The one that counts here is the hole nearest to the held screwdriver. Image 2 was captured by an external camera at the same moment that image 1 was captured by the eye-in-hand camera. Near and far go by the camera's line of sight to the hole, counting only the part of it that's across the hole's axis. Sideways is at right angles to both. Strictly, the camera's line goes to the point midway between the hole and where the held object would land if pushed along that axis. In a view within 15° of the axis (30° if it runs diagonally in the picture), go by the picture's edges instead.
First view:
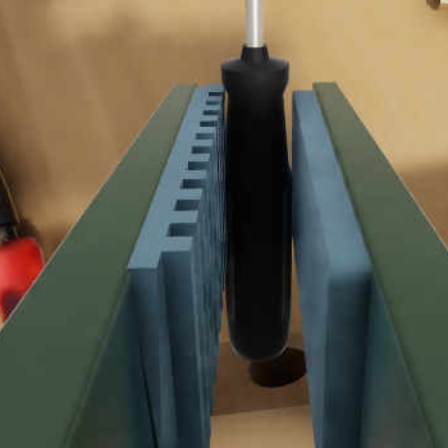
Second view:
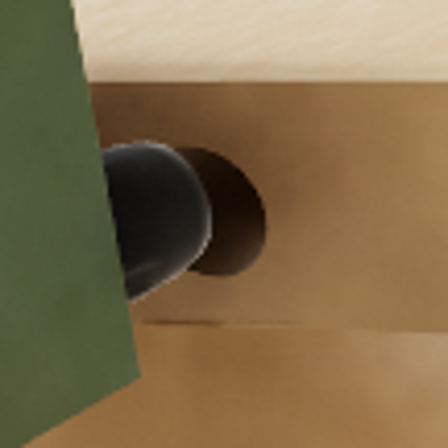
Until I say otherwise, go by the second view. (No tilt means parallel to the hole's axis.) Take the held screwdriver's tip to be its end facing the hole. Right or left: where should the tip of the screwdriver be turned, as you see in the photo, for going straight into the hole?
left
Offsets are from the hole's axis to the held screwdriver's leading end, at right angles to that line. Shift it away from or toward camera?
Away
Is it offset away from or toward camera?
Toward
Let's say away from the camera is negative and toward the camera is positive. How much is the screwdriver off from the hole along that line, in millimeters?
+4 mm
